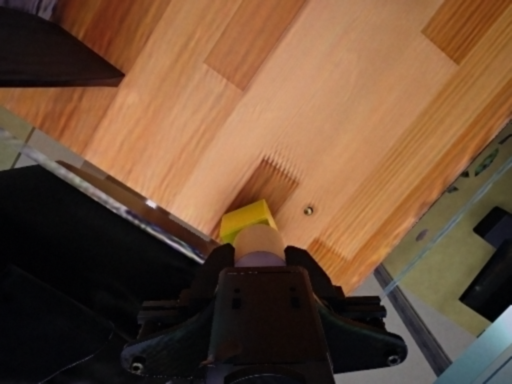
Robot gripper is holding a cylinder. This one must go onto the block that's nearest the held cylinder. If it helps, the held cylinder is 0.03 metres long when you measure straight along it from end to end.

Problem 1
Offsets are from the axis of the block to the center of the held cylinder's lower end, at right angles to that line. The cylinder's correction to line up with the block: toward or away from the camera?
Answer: Away
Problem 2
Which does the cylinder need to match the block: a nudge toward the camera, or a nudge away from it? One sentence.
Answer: It needs a nudge away from the camera.
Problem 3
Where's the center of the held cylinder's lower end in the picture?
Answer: (258, 246)
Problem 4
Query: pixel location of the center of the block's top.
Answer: (251, 245)
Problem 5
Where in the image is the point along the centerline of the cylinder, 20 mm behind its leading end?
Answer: (259, 266)
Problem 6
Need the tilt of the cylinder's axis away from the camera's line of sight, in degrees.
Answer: 29 degrees
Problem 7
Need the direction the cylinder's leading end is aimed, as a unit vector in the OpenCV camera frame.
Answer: [-0.01, -0.35, 0.94]
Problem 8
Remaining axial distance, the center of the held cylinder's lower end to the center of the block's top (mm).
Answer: 6.0 mm
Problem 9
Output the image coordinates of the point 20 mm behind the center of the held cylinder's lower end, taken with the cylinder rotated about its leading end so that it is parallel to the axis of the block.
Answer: (260, 265)
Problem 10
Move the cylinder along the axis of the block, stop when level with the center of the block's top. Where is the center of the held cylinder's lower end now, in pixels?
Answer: (258, 242)
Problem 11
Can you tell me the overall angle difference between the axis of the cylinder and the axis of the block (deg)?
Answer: 2 degrees
